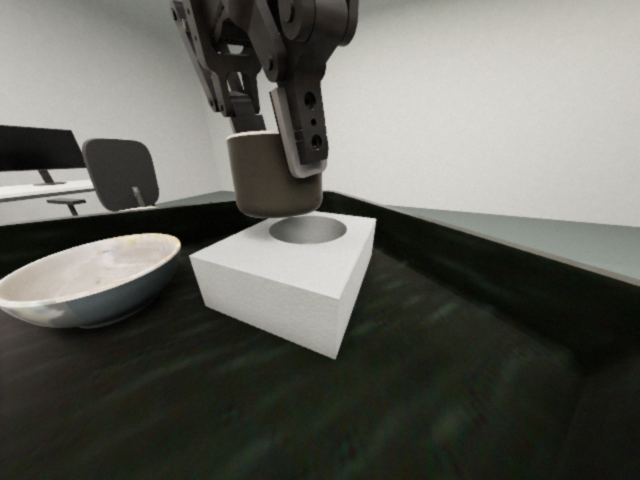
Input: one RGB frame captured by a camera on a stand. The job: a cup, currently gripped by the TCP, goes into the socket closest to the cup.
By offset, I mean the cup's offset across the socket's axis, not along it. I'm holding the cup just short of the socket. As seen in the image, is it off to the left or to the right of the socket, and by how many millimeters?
To the left, 18.2 mm
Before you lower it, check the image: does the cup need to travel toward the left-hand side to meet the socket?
No
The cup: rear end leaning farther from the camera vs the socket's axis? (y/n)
yes
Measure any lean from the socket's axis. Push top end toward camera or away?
toward
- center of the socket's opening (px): (308, 227)
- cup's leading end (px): (282, 210)
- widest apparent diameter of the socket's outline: 78 px
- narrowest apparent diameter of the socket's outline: 28 px
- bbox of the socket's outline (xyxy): [269, 215, 346, 244]
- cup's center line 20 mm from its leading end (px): (279, 180)
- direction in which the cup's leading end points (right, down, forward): [0.03, 0.94, 0.35]
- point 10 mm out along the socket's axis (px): (308, 214)
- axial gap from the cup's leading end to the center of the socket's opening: 1.43 cm
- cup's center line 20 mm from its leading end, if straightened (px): (279, 180)
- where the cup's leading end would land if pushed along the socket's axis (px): (283, 229)
